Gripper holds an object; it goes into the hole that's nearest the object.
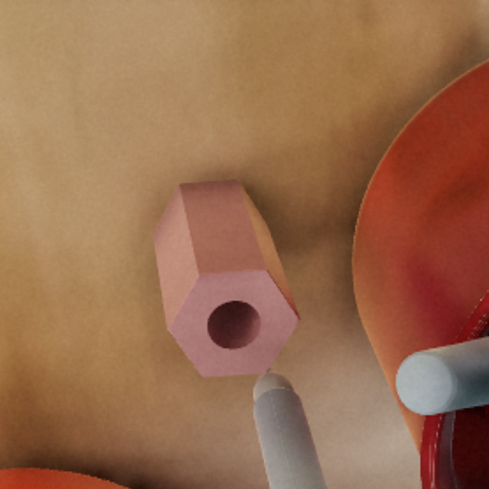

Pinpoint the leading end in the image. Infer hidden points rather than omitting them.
(267, 369)
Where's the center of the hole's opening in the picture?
(233, 325)
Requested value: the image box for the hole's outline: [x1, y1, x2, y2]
[207, 300, 261, 349]
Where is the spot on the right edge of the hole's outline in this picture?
(260, 318)
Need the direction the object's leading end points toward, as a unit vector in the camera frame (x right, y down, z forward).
[0.01, -0.50, 0.87]
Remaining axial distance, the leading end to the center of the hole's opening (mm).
3.7 mm
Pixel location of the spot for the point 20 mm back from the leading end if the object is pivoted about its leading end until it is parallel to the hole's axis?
(284, 427)
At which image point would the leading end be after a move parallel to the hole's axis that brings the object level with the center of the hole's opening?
(264, 359)
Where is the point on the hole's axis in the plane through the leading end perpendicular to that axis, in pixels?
(236, 334)
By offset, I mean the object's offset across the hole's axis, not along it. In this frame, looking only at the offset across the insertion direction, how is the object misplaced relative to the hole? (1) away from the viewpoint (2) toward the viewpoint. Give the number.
1
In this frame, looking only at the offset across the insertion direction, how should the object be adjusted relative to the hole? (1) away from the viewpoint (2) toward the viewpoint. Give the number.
2
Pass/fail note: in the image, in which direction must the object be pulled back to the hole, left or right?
Left
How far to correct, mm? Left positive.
3.6 mm
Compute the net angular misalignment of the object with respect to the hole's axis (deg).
1
